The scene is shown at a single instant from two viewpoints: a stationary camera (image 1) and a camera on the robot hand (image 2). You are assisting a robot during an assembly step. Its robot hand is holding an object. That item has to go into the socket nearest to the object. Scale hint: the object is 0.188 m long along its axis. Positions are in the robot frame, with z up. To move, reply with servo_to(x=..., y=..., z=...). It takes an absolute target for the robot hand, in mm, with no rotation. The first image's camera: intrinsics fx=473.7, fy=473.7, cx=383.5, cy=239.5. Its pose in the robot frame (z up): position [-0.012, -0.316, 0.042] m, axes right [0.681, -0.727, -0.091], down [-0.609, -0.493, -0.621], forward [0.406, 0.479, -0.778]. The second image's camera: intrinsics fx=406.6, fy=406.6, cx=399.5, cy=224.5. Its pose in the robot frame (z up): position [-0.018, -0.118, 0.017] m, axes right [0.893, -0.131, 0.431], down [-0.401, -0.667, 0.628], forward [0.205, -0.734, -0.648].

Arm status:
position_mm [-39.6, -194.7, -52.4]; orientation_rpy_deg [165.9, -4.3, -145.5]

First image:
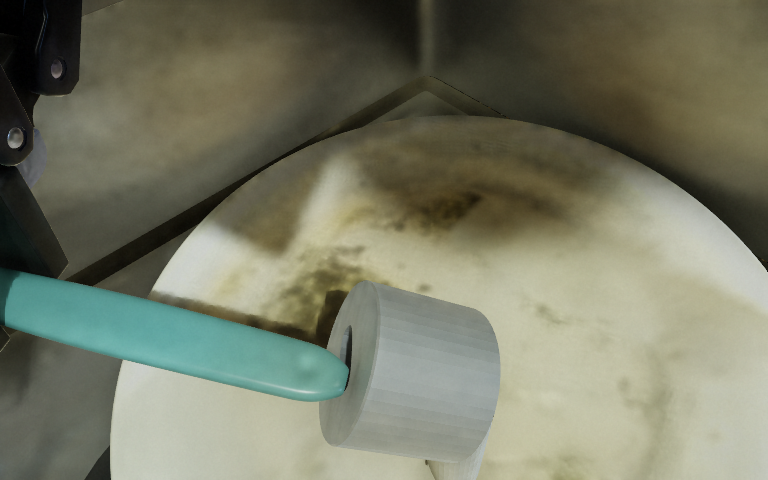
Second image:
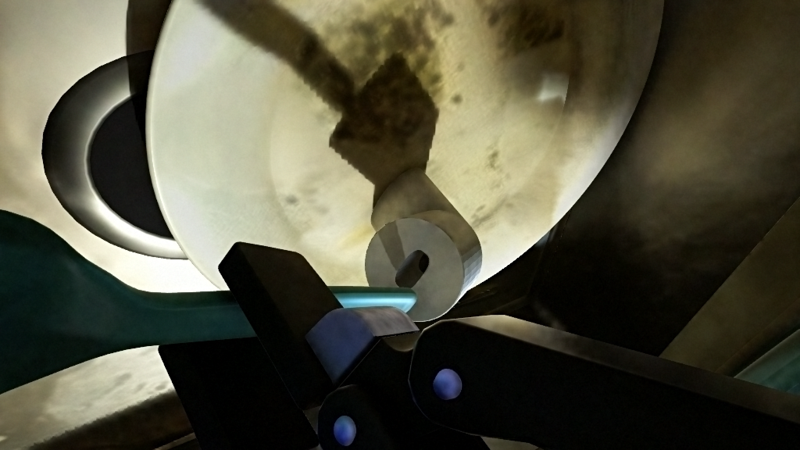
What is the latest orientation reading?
[165.9, -4.3, -145.5]

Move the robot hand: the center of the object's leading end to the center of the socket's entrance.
servo_to(x=-33.4, y=-185.9, z=-61.2)
